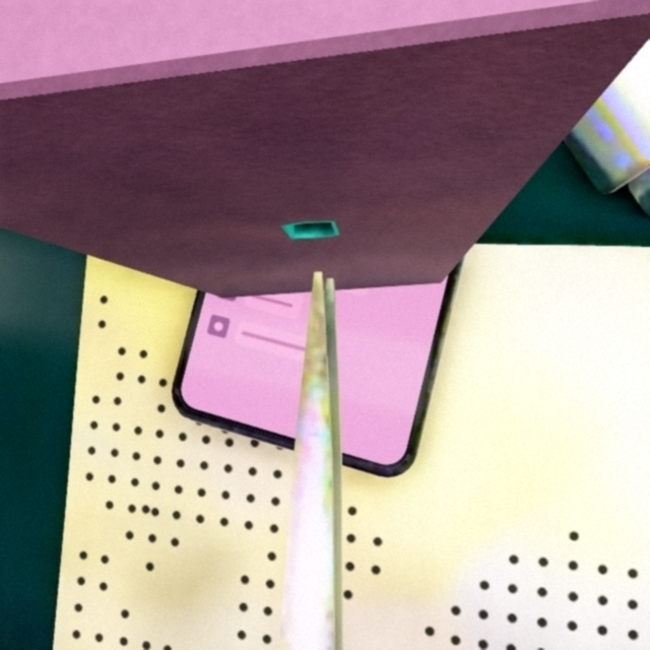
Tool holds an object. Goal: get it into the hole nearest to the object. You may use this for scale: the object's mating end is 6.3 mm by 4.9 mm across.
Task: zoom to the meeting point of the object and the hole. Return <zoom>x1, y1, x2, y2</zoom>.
<zoom>160, 150, 450, 440</zoom>
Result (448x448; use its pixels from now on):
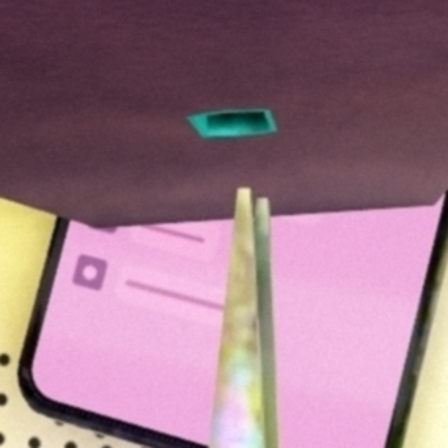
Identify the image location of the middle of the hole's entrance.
(233, 124)
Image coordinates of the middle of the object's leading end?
(254, 192)
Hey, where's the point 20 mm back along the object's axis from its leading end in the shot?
(246, 385)
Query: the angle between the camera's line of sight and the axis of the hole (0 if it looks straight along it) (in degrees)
75 degrees
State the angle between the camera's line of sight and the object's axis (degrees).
80 degrees
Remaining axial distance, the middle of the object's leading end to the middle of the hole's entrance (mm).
5.6 mm
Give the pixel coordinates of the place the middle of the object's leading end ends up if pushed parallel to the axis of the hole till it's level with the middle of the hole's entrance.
(251, 140)
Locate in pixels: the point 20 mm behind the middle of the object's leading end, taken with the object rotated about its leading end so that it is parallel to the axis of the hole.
(264, 385)
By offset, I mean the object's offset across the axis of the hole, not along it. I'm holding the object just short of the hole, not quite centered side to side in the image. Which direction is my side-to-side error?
Rightward.
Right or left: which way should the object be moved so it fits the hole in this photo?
left
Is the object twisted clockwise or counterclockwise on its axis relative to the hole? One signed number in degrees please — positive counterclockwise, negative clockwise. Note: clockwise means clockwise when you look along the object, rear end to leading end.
+13
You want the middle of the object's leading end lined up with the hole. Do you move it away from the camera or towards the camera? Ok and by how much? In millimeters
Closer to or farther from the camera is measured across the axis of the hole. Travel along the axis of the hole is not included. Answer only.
Towards, 6.6 mm
